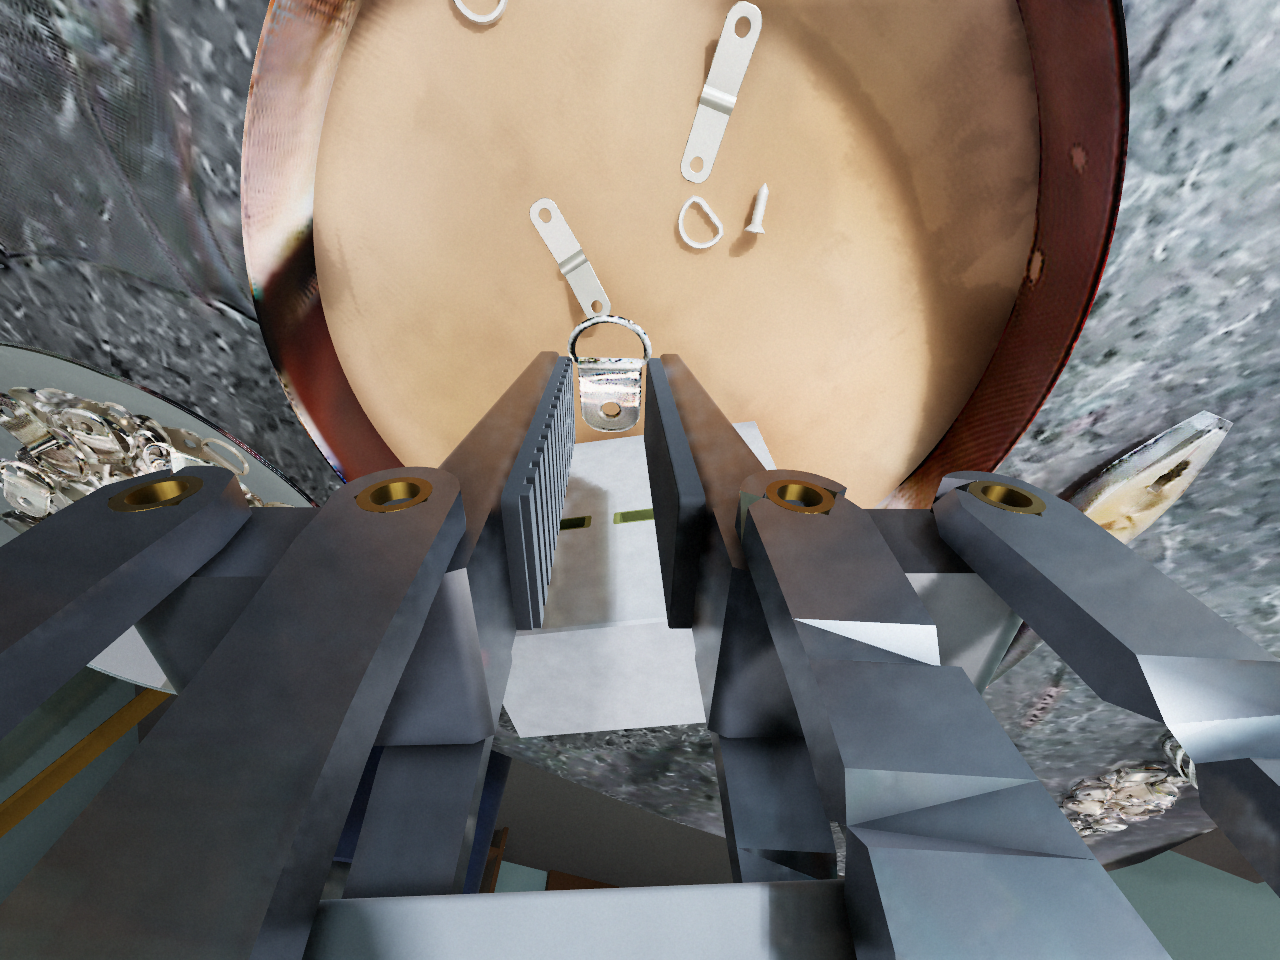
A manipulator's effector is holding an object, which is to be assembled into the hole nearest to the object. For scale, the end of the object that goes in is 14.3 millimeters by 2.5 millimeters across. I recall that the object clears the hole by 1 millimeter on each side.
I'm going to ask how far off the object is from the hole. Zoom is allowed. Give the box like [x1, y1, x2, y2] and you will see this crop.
[440, 170, 820, 550]
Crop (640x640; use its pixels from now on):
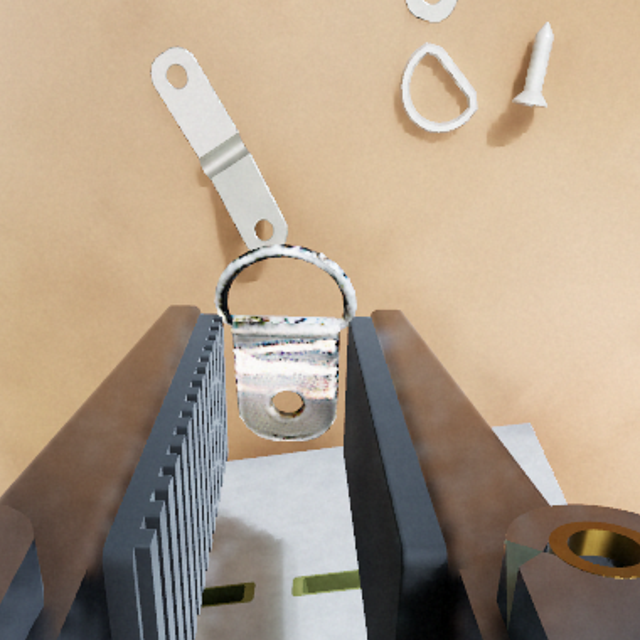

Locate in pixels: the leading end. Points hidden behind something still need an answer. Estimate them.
(288, 439)

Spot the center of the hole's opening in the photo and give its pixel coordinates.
(351, 580)

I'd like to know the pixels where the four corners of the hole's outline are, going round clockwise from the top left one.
(303, 577), (399, 566), (401, 582), (302, 594)

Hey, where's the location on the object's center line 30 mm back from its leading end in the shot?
(284, 248)

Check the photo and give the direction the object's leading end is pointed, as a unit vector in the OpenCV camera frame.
[-0.03, 0.71, 0.70]

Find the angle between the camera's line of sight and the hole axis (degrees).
54°

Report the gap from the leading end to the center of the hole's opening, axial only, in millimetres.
26.9 mm

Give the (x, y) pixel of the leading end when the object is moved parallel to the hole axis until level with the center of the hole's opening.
(317, 582)

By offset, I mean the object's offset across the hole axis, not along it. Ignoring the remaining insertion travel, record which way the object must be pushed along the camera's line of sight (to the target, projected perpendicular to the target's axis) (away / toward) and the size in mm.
Toward, 1.0 mm

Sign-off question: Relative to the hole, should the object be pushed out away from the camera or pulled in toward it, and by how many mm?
In toward the camera, 1.0 mm

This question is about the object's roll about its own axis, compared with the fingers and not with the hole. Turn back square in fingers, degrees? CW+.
-3°

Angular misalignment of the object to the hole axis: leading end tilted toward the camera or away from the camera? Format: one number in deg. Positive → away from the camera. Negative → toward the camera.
13

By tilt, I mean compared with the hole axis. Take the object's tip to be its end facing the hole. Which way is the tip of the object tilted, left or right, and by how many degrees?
Left, 8 degrees

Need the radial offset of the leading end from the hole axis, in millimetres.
5.7 mm
